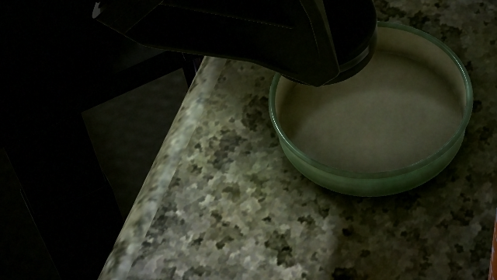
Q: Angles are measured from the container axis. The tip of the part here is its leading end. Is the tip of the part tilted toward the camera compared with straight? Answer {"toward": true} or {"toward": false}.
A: {"toward": false}
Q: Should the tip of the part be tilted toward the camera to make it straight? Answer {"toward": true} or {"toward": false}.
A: {"toward": true}
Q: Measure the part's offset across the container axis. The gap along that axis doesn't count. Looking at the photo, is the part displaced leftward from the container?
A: Yes
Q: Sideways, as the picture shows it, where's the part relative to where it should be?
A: Too far left
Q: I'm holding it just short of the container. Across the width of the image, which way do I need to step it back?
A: To the right.
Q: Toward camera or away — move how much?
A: 9 mm toward the camera.
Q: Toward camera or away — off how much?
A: 9 mm away from the camera.
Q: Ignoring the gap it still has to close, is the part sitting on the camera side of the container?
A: No
